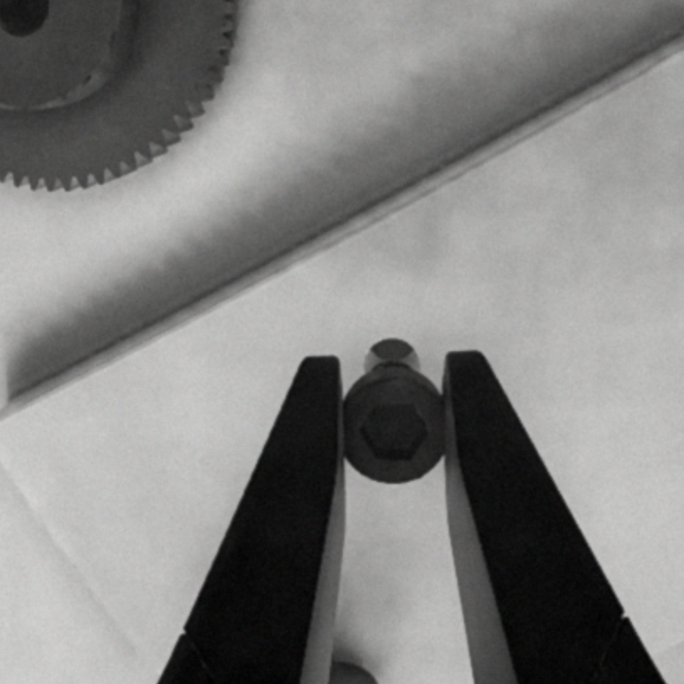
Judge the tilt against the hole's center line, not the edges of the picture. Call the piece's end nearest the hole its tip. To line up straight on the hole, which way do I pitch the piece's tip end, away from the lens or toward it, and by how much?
Toward the lens, 12°
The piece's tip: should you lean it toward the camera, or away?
toward
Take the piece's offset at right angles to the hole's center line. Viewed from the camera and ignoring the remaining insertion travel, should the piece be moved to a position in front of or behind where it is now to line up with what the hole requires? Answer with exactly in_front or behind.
behind
